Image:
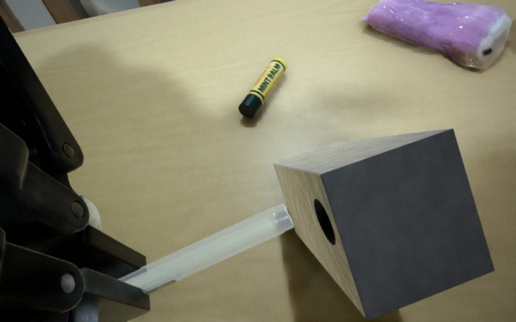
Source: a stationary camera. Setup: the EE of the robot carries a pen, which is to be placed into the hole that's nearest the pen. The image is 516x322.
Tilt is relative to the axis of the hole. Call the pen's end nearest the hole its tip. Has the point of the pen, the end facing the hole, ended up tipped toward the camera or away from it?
Toward the camera

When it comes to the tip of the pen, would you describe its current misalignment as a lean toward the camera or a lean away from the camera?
Toward

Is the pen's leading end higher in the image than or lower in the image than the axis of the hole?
Higher

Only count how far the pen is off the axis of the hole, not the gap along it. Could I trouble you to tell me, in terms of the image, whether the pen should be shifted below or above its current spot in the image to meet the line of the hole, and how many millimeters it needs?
Below, 6 mm

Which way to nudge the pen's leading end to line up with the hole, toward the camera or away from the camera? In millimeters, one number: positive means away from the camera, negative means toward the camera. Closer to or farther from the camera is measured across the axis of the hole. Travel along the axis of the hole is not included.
-8

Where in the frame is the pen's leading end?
(288, 215)

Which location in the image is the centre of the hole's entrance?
(324, 221)

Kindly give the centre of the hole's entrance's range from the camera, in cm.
10.0 cm

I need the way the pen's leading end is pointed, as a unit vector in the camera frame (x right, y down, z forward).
[0.90, -0.43, -0.07]

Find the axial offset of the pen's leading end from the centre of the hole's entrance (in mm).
10 mm

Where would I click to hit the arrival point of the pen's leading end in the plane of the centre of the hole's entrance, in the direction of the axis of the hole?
(312, 206)
